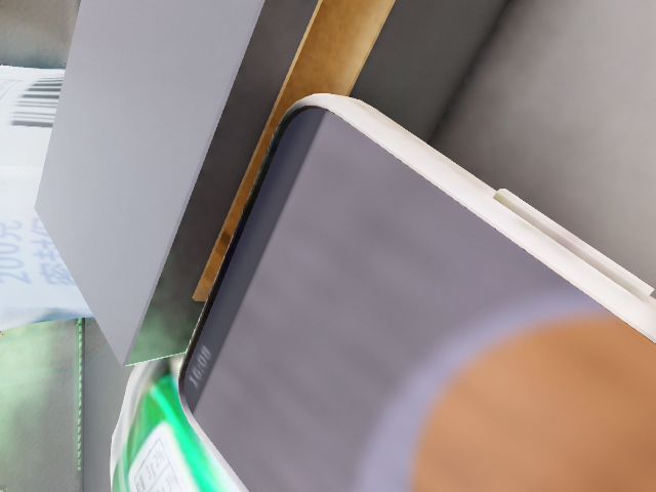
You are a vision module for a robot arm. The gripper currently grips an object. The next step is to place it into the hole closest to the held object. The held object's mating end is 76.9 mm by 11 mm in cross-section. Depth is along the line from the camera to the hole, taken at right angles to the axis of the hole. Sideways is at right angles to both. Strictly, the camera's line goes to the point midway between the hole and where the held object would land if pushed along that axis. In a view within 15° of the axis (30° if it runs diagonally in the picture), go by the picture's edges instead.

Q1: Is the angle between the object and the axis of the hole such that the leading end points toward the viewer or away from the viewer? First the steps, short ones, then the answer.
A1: If it were straight, the object would be seen about 54° from end-on
It's seen about 57° from end-on
Its back end leans 57 - 54 = 3° away from the viewer, so its leading end points toward the viewer
=> toward

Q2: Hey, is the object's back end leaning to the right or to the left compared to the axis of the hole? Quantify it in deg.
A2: 5 degrees right

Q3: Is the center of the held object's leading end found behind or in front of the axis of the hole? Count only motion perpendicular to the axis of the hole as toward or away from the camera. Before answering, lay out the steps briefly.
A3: Leading end at (238, 254), hole at (304, 118)
Gap along the axis ≈ 2.4 mm
Pushed straight in, it lands at (232, 246)
Its miss has a component of 44.8 px away from the viewer
Scale that way ≈ 3.36 px/mm
Offset = 44.8 / 3.36 = 13.3 mm
=> behind

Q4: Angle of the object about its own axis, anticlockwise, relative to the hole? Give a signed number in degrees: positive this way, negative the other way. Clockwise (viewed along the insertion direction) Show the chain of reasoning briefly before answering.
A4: Across its leading end, its midline runs from (189, 372) to (302, 100)
Matched to the hole, that would run from (189, 372) to (302, 100)
So it's rolled about 0°
=> 0

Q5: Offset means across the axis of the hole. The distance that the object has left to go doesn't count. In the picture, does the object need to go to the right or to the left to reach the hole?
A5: It needs to go to the right.

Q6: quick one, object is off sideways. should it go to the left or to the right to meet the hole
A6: to the right

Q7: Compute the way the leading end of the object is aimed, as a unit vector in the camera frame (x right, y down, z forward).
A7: [-0.66, -0.59, 0.46]
